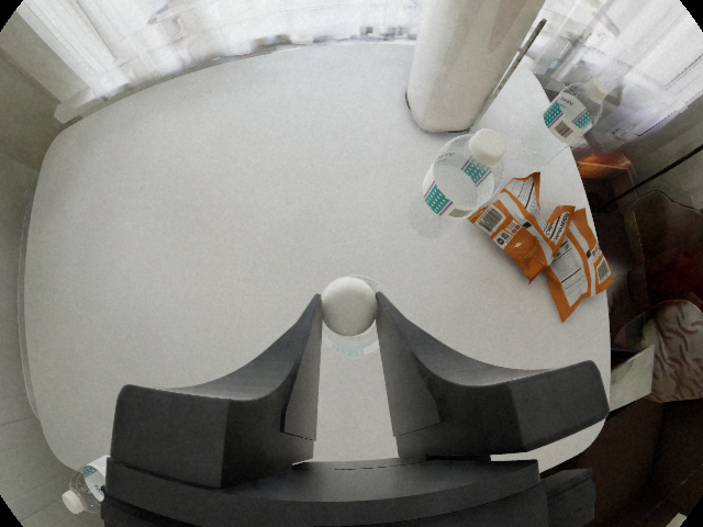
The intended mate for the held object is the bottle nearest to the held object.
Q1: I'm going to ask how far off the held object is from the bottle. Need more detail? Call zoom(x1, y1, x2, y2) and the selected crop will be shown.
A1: zoom(290, 230, 410, 350)
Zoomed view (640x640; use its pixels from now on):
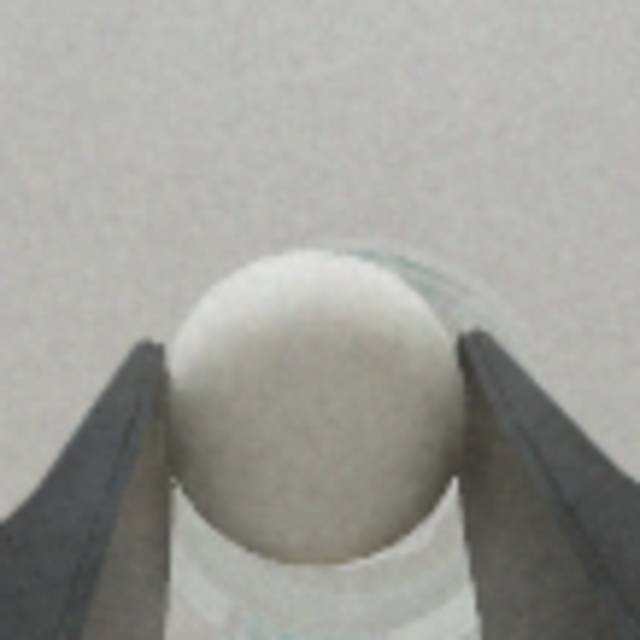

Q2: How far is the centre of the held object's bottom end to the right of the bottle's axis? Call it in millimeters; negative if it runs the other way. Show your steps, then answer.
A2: Leading end at (312, 395), bottle at (360, 465)
Gap along the axis ≈ 23.0 mm
Pushed straight on, it lands at (312, 400)
Its miss has a component of 47.9 px left
Scale that way ≈ 9.03 px/mm
Offset = 47.9 / 9.03 = 5.3 mm
=> -5.3

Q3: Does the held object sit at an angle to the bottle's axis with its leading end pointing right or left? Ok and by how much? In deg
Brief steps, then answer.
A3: Leading end at (312, 395)
10 mm back along its center line: (316, 424)
If it were straight, that would be at (312, 393)
The difference has a component of 4.0 px right
At about 11.14 px/mm, that's 4.0 / 11.14 = 0.4 mm
Its tail end leans asin(0.4 / 10) = 2° that way, so its leading end points left
=> 2° left

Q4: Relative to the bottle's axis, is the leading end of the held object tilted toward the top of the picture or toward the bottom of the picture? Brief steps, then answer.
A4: Leading end at (312, 395)
10 mm back along its center line: (316, 424)
If it were straight, that would be at (312, 393)
The difference has a component of 30.5 px toward the bottom of the picture
At about 10.99 px/mm, that's 30.5 / 10.99 = 2.8 mm
Its tail end leans asin(2.8 / 10) = 16° that way, so its leading end points toward the top of the picture
=> up

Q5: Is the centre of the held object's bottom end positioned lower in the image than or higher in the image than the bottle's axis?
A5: higher
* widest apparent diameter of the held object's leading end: 296 px
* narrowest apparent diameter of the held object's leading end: 280 px
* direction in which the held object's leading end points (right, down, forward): [-0.05, -0.12, 0.99]
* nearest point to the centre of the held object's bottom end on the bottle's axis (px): (367, 471)
